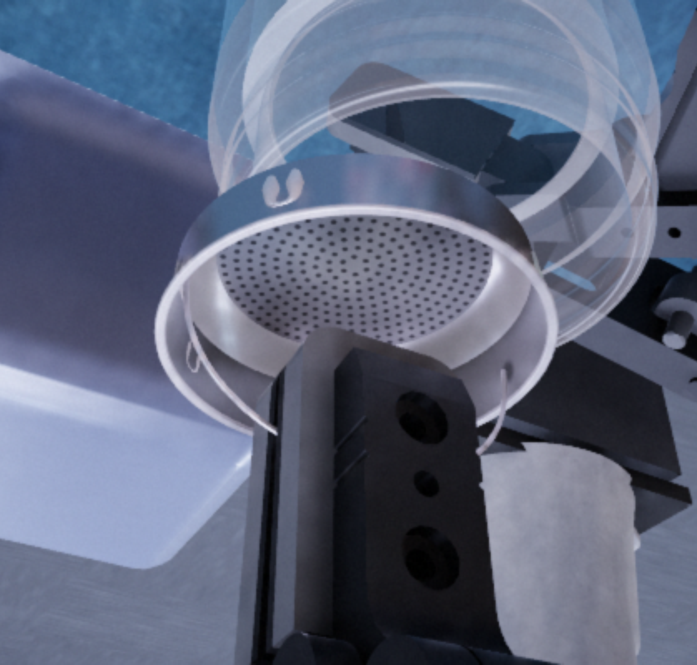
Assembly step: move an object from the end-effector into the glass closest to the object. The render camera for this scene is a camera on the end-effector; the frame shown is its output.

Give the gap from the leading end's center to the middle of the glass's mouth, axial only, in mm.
6
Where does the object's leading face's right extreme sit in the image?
[508, 258]
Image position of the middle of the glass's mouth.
[436, 255]
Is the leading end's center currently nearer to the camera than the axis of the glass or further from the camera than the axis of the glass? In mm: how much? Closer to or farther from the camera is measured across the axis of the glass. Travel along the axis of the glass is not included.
5 mm nearer
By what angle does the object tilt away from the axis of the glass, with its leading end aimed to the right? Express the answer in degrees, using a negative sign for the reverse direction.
-2
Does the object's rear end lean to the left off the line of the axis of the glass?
No
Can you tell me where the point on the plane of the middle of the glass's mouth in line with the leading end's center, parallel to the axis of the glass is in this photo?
[355, 235]
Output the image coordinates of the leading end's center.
[354, 265]
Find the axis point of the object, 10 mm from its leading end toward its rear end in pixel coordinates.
[355, 322]
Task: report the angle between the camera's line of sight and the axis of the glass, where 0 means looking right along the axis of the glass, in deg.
47
